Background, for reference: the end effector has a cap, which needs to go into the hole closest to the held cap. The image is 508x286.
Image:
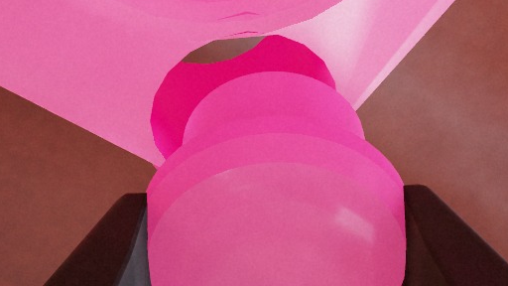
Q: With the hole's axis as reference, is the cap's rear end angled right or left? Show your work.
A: Leading end at (273, 147)
20 mm back along its center line: (277, 265)
If it were straight, that would be at (313, 260)
The difference has a component of 35.6 px left
At about 9.59 px/mm, that's 35.6 / 9.59 = 3.7 mm
Its rear end leans asin(3.7 / 20) = 11° that way, so its leading end points right
=> left
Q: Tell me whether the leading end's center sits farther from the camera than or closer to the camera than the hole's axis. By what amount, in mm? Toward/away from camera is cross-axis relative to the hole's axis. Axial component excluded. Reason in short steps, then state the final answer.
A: Leading end at (273, 147), hole at (245, 112)
Gap along the axis ≈ 7.8 mm
Pushed straight in, it lands at (261, 111)
Its miss has a component of 4.4 px farther from the camera
Scale that way ≈ 6.4 px/mm
Offset = 4.4 / 6.4 = 0.7 mm
=> farther, 0.7 mm
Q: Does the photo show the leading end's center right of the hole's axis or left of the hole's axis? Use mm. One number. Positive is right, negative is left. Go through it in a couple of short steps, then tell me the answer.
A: Leading end at (273, 147), hole at (245, 112)
Gap along the axis ≈ 7.8 mm
Pushed straight in, it lands at (261, 111)
Its miss has a component of 15.3 px right
Scale that way ≈ 7.88 px/mm
Offset = 15.3 / 7.88 = 1.9 mm
=> 1.9
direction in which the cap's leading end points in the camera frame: [-0.01, -0.49, 0.87]
